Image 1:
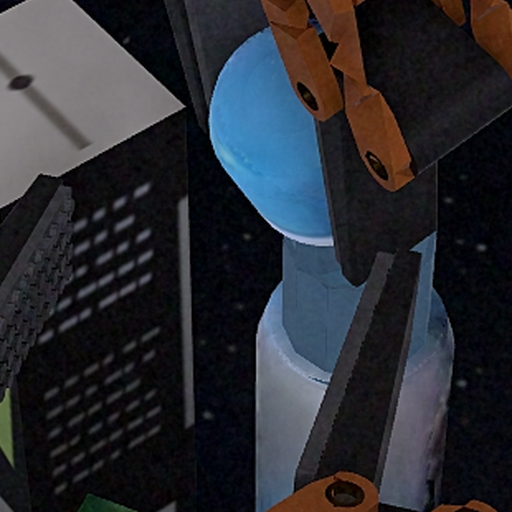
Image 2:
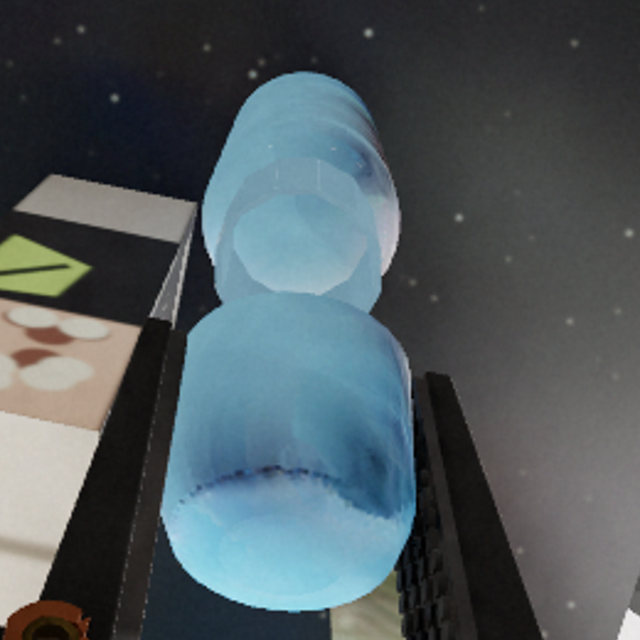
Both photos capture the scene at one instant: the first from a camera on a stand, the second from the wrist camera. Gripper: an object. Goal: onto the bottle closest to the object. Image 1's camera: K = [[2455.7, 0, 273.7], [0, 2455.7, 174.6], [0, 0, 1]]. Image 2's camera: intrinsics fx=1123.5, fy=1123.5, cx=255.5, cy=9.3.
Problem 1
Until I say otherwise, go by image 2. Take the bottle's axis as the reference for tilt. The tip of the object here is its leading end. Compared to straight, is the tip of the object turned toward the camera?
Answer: Yes
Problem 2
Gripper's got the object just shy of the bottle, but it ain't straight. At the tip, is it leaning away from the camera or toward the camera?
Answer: Toward
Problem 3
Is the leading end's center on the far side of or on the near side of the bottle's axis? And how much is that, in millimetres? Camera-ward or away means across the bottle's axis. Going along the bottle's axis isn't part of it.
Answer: Far side, 8.7 mm
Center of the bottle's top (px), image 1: (360, 233)
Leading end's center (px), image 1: (336, 157)
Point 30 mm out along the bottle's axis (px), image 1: (364, 137)
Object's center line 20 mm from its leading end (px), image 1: (308, 117)
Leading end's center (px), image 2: (293, 377)
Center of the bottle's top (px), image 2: (298, 270)
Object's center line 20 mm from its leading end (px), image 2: (286, 480)
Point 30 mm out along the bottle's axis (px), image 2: (295, 325)
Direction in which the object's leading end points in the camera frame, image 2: [0.08, -0.50, 0.86]
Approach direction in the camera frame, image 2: [0.05, -0.07, 1.00]
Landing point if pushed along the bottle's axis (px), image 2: (296, 314)
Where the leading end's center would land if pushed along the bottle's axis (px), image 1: (333, 256)
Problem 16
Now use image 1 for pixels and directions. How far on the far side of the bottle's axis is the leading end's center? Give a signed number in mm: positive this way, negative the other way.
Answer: -6.7
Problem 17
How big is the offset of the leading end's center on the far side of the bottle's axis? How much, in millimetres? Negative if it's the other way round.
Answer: -6.7
